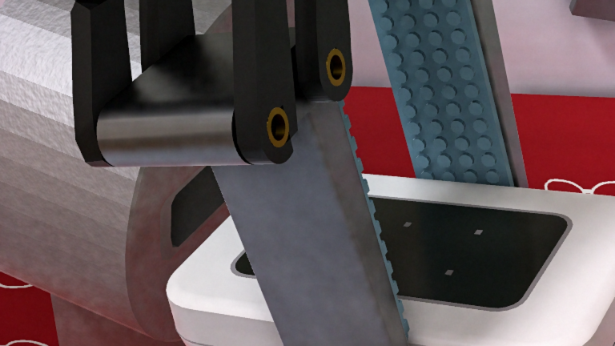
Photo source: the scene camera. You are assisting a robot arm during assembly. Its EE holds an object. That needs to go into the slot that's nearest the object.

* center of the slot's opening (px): [236, 164]
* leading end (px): [221, 251]
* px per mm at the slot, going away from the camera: 1.7
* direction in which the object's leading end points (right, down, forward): [-0.86, -0.08, 0.50]
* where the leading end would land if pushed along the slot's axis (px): [168, 229]

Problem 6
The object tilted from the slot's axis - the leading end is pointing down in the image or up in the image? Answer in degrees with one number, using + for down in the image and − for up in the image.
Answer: 12.5

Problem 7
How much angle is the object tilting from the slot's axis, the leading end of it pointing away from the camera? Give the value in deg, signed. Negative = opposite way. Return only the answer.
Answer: 10.5

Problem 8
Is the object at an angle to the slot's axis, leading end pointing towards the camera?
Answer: no

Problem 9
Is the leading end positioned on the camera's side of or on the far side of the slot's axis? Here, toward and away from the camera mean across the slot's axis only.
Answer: camera's side
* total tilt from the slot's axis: 16.3°
